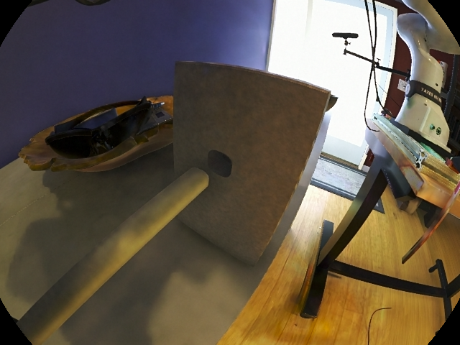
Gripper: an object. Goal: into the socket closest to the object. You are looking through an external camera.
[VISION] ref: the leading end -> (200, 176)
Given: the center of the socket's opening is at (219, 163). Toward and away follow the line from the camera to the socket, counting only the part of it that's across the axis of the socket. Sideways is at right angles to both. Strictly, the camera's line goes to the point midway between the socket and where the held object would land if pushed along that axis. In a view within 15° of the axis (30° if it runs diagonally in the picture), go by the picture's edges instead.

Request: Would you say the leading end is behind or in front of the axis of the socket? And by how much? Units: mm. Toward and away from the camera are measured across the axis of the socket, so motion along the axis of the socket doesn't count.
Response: behind, 8.5 mm
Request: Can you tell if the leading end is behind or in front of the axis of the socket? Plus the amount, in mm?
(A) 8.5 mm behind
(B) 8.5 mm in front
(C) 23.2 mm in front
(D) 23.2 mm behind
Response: A
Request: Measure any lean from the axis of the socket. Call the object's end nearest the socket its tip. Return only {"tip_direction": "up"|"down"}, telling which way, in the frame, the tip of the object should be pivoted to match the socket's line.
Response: {"tip_direction": "down"}
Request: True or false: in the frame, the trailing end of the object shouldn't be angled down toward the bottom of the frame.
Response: True
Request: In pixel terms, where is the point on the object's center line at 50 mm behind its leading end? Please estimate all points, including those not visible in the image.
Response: (114, 251)
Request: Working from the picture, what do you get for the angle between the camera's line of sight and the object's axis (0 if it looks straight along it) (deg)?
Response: 52 degrees
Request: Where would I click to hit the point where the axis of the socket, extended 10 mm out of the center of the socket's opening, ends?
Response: (205, 173)
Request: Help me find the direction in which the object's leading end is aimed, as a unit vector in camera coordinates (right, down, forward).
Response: [0.50, -0.50, 0.71]
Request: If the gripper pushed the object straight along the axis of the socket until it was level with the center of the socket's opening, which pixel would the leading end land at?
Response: (208, 170)
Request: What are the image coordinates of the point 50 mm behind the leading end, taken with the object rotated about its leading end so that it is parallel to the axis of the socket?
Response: (107, 241)
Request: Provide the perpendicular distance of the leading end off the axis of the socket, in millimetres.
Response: 8.5 mm
